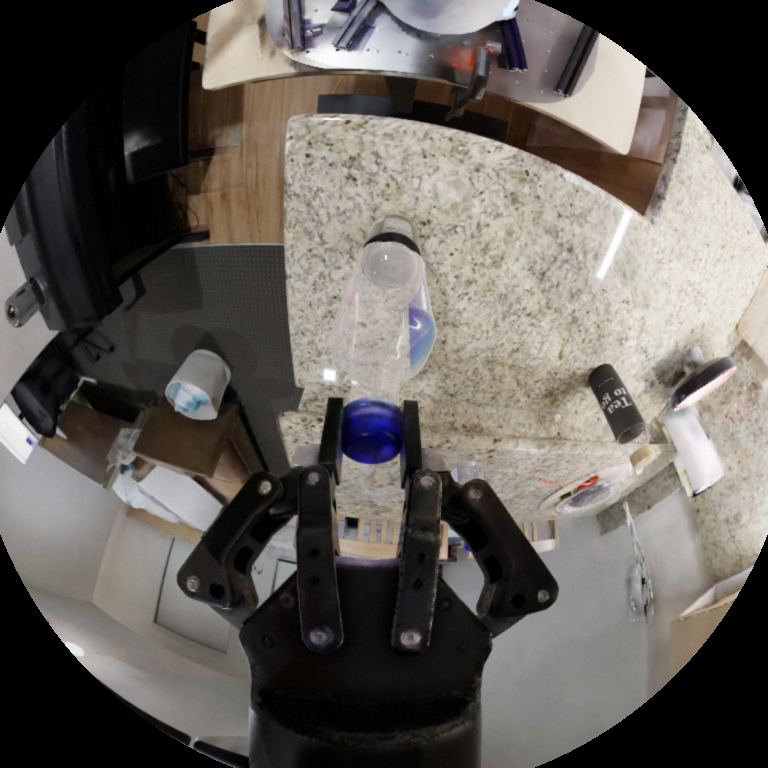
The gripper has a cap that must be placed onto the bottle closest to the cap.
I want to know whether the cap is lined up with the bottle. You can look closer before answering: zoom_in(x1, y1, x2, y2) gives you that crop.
zoom_in(330, 350, 430, 450)
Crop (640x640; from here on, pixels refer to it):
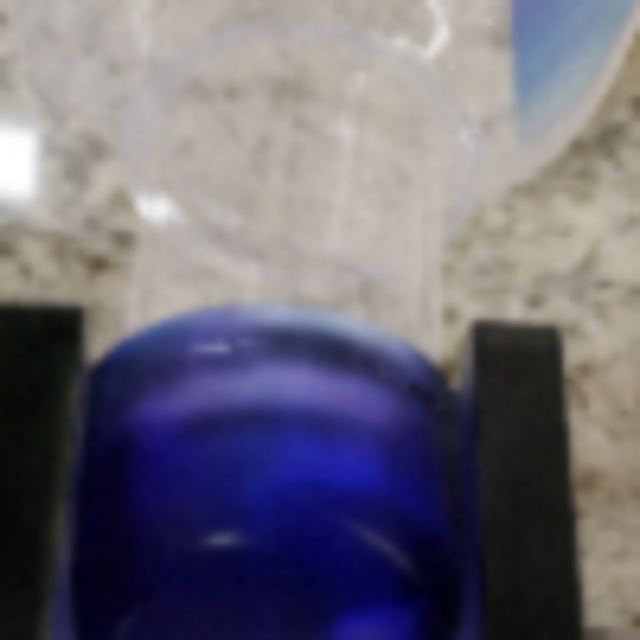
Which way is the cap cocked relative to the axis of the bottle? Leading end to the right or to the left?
left
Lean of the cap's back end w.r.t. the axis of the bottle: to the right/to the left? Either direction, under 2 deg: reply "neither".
right
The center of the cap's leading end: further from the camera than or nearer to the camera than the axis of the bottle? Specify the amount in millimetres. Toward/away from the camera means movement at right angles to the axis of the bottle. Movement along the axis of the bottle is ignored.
2.1 mm further
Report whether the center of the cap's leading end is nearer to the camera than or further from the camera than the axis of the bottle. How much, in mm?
2.1 mm further
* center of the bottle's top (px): [282, 343]
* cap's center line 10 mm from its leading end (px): [264, 535]
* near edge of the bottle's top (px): [294, 234]
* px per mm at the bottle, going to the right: 12.5
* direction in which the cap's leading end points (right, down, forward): [0.00, -0.71, 0.70]
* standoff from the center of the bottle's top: 7.2 mm
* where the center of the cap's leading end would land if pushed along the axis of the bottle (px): [276, 360]
